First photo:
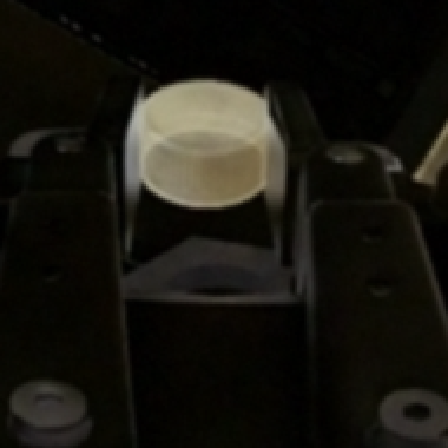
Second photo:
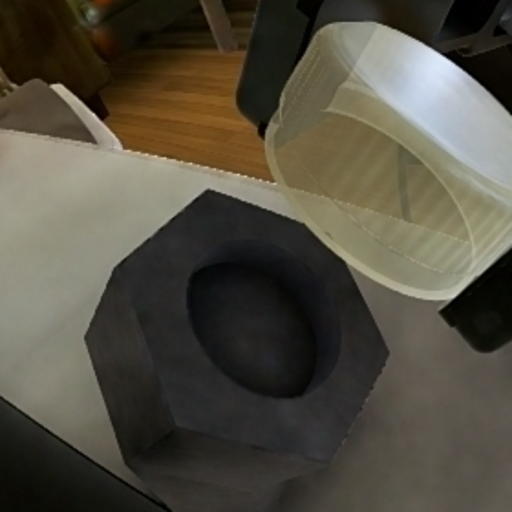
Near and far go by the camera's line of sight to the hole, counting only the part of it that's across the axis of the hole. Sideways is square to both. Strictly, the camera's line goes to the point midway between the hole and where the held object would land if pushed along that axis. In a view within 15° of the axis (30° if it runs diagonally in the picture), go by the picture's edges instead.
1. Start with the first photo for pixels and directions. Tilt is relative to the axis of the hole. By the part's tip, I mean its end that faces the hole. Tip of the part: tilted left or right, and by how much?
Left by 5°

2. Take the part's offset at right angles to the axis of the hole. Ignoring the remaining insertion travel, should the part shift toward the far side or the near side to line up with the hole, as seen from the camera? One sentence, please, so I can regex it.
It should shift toward the near side.

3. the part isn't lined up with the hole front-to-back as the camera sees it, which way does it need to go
forward, toward the camera

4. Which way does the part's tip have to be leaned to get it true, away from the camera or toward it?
Toward
